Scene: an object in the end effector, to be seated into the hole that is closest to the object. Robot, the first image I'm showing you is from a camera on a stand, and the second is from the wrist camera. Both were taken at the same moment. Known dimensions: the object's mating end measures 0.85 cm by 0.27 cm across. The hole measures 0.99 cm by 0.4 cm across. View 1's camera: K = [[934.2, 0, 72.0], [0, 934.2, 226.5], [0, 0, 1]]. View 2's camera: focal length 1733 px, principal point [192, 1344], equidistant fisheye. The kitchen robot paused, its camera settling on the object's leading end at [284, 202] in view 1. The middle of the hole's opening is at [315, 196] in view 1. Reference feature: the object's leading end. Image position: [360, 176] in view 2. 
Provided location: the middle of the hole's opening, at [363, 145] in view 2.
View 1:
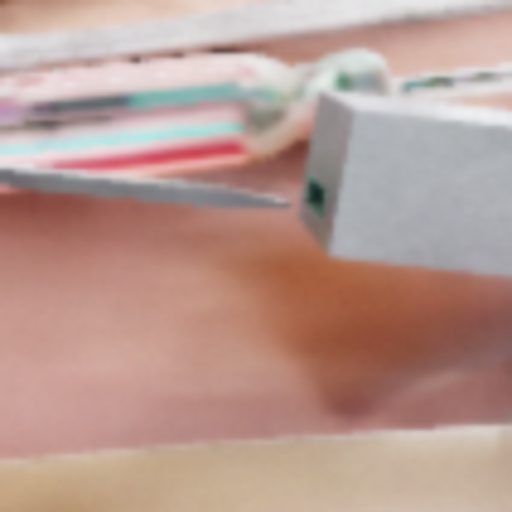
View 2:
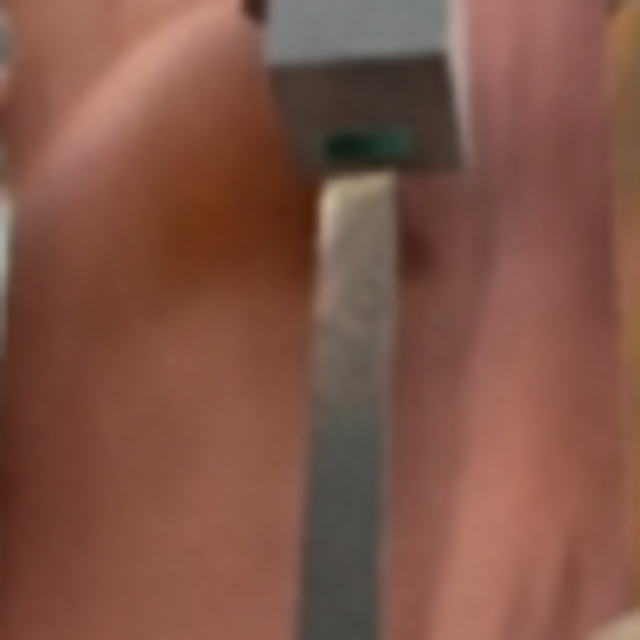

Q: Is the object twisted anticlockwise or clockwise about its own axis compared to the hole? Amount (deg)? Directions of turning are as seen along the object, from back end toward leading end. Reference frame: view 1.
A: Anticlockwise, 7°

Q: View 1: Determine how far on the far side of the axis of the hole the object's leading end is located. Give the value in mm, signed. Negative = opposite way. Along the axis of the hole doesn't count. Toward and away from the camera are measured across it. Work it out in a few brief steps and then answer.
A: View 1: leading end at [284, 202], hole at [315, 196]
View 2: leading end at [360, 176], hole at [363, 145]
Let g be the gap along the axis, d the offset away from view 1's camera, and s the offset downward in view 1
s ≈ 1.3 mm
In view 1 it looks 4.3 mm out along the axis: 0.97 g + 0.25 d = 4.3
In view 2 it looks -0.2 mm across the axis (right is positive): -0.93 d + 0.38 s = -0.2
Solving: g = 4.2 mm, d = 0.7 mm
Final answer: 0.7

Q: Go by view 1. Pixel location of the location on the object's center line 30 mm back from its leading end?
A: [84, 183]

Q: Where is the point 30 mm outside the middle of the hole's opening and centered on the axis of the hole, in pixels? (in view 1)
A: [114, 174]

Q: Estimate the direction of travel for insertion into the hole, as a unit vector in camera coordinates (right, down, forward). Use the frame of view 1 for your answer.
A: [0.99, 0.11, 0.00]

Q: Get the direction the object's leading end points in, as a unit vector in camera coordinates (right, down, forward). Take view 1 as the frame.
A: [1.00, 0.10, 0.00]

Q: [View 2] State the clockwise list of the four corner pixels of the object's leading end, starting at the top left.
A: [324, 179], [393, 169], [395, 174], [326, 184]

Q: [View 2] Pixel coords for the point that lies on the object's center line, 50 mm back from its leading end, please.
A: [346, 495]

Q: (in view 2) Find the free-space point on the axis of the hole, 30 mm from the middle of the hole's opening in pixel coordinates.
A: [356, 317]

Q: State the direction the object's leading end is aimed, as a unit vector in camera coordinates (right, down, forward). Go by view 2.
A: [0.07, -0.99, 0.12]

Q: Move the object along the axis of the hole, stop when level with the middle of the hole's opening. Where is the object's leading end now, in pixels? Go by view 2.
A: [361, 154]

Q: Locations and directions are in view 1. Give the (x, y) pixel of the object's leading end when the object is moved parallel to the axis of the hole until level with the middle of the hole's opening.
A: [313, 205]
